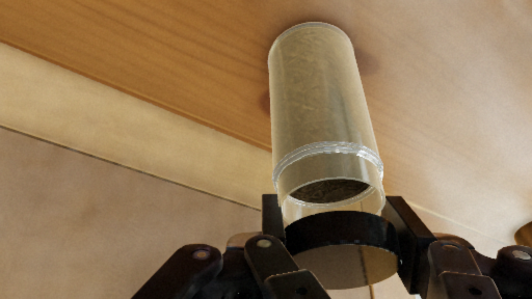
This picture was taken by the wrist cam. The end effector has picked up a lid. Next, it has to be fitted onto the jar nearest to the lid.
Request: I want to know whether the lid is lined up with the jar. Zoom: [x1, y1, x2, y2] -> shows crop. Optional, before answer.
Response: [240, 69, 470, 299]
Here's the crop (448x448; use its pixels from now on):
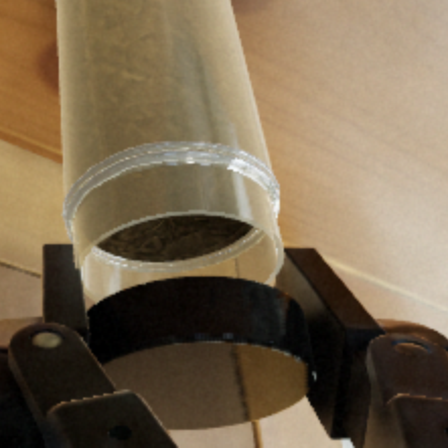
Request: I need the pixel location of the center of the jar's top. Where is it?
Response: [178, 269]
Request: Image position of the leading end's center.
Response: [187, 331]
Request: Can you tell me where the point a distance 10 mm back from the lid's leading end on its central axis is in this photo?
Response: [193, 379]
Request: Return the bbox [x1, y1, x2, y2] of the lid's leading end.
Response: [75, 275, 304, 375]
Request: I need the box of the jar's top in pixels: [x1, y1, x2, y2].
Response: [75, 210, 284, 316]
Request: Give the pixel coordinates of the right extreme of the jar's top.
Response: [285, 256]
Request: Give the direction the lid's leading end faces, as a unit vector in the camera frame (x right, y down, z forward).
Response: [0.00, -0.79, 0.62]
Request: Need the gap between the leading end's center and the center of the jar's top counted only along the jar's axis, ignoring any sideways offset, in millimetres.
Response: 8 mm
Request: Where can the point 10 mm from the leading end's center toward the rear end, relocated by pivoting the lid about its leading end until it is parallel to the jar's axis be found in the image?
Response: [194, 379]
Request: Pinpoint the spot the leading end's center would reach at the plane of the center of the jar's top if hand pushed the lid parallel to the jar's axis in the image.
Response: [182, 295]
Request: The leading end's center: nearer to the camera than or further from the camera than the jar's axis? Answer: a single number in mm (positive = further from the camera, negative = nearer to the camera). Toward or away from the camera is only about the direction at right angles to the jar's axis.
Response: +11
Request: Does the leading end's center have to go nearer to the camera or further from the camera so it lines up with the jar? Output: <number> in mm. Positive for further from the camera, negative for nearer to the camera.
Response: -11
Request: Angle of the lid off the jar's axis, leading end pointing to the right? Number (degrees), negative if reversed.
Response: +1
